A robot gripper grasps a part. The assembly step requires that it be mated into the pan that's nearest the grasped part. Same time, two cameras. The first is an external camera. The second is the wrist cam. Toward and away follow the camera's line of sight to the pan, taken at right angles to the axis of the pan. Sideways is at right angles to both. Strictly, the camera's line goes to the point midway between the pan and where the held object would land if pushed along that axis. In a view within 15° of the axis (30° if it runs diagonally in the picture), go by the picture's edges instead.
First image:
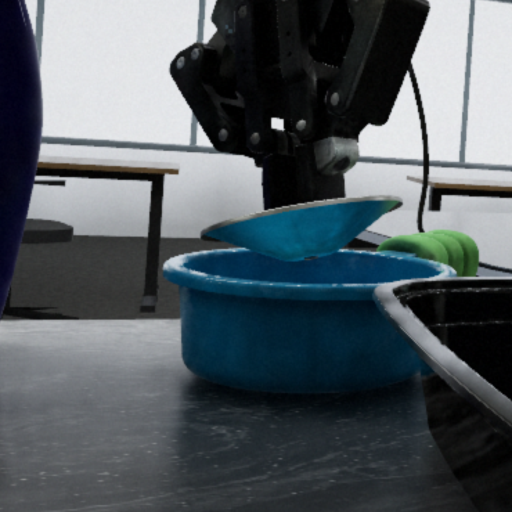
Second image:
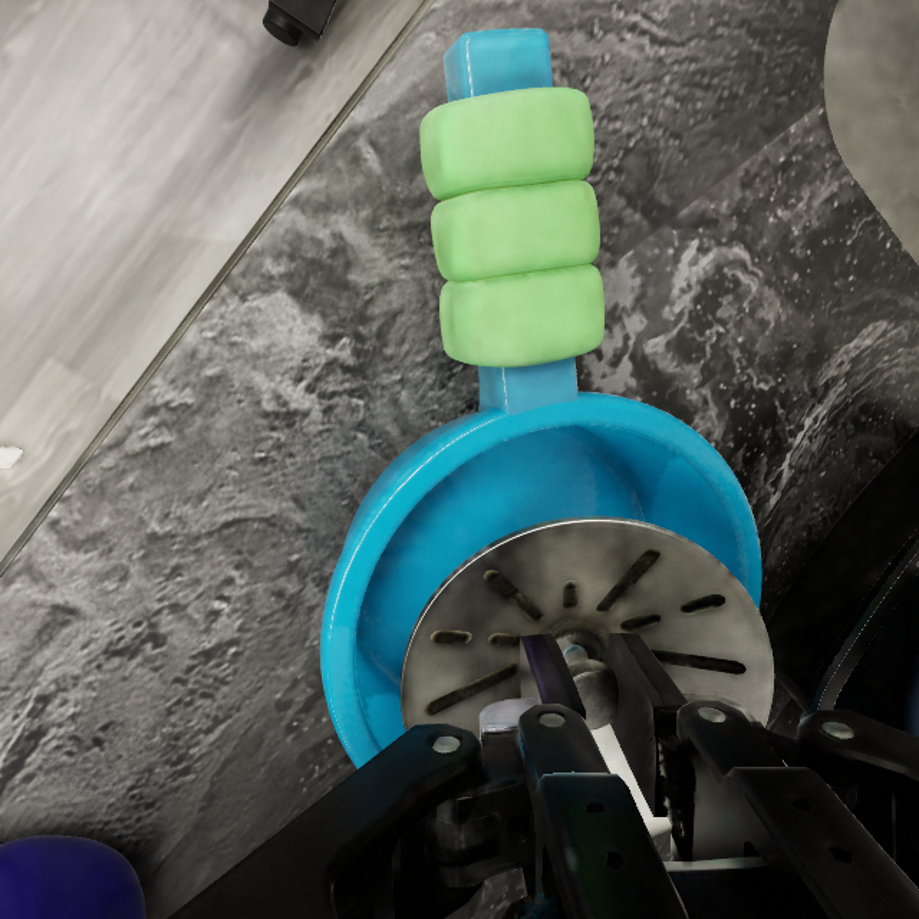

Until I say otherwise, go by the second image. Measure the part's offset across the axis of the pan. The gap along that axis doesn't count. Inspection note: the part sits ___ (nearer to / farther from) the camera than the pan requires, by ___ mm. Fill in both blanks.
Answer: Farther from, 3.7 mm
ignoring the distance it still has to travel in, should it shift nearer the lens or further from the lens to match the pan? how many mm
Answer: nearer the lens, 3.7 mm
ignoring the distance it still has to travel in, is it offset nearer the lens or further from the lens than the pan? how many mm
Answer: further from the lens, 3.7 mm
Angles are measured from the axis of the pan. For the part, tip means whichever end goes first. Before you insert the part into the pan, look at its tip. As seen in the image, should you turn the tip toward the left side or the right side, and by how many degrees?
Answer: The left side, 13 degrees
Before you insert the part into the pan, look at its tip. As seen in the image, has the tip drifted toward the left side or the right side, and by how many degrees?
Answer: The right side, 13 degrees
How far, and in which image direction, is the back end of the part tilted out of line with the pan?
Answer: 13° to the left
